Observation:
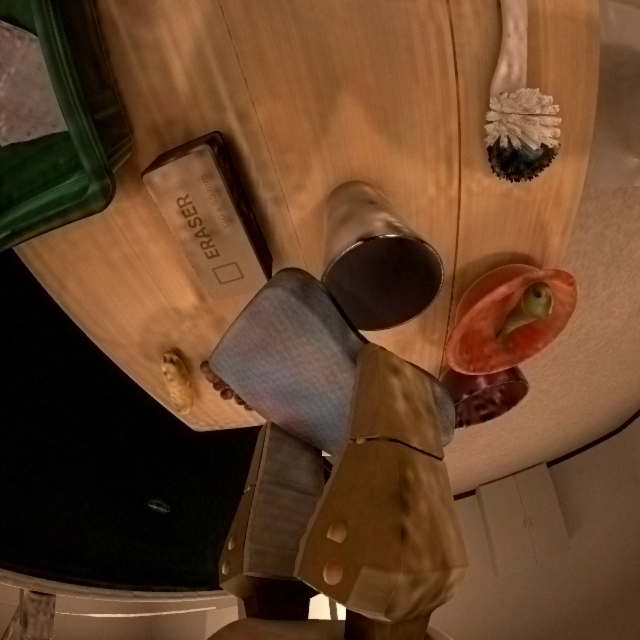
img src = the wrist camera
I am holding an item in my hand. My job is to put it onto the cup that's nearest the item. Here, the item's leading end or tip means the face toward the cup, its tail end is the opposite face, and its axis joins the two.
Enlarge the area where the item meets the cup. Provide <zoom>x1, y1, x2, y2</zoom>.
<zoom>130, 140, 520, 530</zoom>
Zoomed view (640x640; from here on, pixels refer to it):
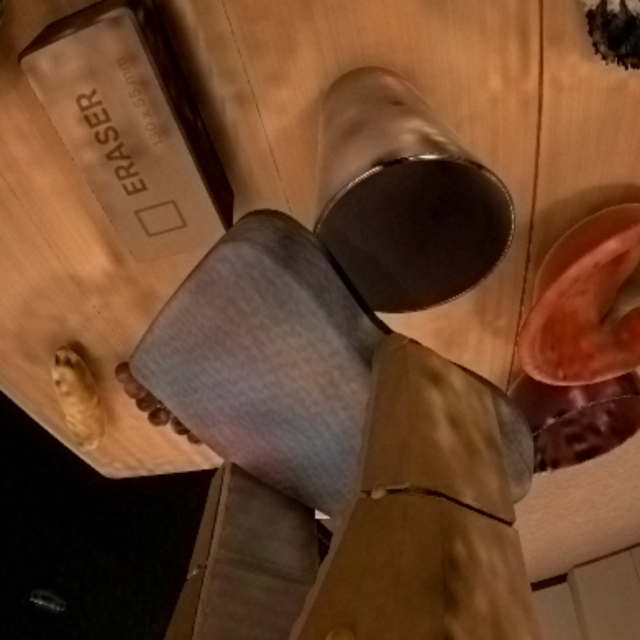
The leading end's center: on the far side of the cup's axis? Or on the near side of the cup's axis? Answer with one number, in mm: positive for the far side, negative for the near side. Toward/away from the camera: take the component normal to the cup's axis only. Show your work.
Leading end at (344,391), cup at (417,245)
Gap along the axis ≈ 49.2 mm
Pushed straight on, it lands at (327,274)
Its miss has a component of 8.0 px to the far side
Scale that way ≈ 2.0 px/mm
Offset = 8.0 / 2.0 = 4.0 mm
So: +4.0
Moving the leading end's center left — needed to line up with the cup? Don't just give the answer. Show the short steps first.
Leading end at (344,391), cup at (417,245)
Gap along the axis ≈ 49.2 mm
Pushed straight on, it lands at (327,274)
Its miss has a component of 94.7 px left
Scale that way ≈ 2.82 px/mm
Offset = 94.7 / 2.82 = 33.6 mm
So: No
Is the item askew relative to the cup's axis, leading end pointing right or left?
Right
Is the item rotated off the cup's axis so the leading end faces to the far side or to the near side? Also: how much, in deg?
19 degrees to the far side
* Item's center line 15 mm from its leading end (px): (333,426)
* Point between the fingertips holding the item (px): (336,412)
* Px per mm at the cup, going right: 2.8
